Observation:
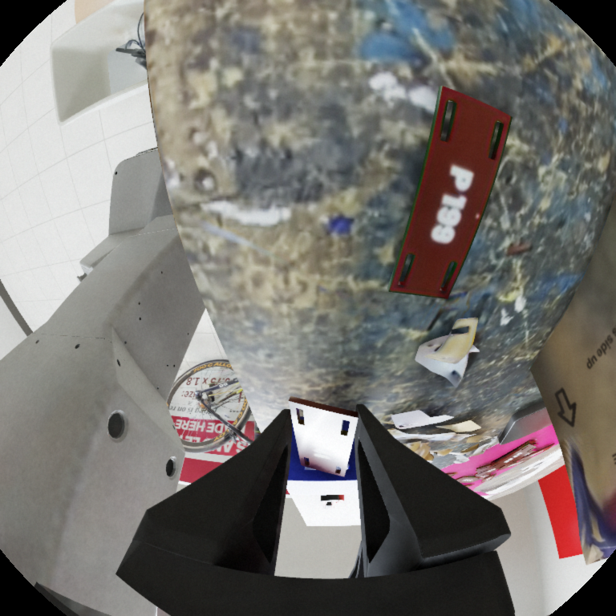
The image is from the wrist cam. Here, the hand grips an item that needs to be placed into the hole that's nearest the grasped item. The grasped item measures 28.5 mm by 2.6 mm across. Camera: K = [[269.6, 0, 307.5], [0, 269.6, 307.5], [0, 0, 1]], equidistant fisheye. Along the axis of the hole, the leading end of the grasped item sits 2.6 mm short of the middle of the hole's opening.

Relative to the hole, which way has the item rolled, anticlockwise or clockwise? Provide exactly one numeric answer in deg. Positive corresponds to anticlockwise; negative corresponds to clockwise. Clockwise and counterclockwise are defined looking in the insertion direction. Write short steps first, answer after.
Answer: Across its leading end, its midline runs from (301, 463) to (344, 475)
Matched to the hole, that would run from (300, 469) to (345, 469)
So it's rolled about 17° clockwise
Answer: -17

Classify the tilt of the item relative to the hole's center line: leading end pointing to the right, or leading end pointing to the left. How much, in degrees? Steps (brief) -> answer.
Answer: Leading end at (323, 469)
50 mm back along its center line: (323, 438)
If it were straight, that would be at (324, 442)
The difference has a component of 1.4 px to the left
At about 2.09 px/mm, that's 1.4 / 2.09 = 0.7 mm
Its rear end leans asin(0.7 / 50) = 1° that way, so its leading end points to the right
Answer: Right, 1 degree

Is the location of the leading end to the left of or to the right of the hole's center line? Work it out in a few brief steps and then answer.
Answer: Leading end at (323, 469), hole at (327, 467)
Gap along the axis ≈ 2.6 mm
Pushed straight in, it lands at (323, 470)
Its miss has a component of 4.0 px to the left
Scale that way ≈ 1.55 px/mm
Offset = 4.0 / 1.55 = 2.6 mm
Answer: Left

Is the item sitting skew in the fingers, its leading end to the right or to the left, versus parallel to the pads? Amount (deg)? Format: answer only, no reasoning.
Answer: 0 degrees

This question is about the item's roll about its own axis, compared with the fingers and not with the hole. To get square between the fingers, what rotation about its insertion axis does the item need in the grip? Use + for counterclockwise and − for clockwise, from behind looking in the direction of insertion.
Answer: 16°

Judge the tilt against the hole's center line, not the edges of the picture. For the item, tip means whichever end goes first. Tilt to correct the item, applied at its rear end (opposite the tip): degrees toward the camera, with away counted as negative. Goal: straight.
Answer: 3°

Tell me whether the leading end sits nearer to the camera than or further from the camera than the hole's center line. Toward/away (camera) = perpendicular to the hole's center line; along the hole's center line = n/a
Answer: Nearer

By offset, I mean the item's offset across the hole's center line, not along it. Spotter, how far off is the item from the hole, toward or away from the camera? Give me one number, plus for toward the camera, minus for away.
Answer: +2.4 mm

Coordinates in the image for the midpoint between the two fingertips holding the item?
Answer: (323, 417)

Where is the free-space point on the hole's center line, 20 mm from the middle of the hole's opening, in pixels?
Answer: (328, 458)

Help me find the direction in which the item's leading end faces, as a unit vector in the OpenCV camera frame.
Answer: [0.04, 0.79, 0.61]

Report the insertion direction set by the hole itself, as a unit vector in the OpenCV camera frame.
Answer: [0.03, 0.76, 0.65]
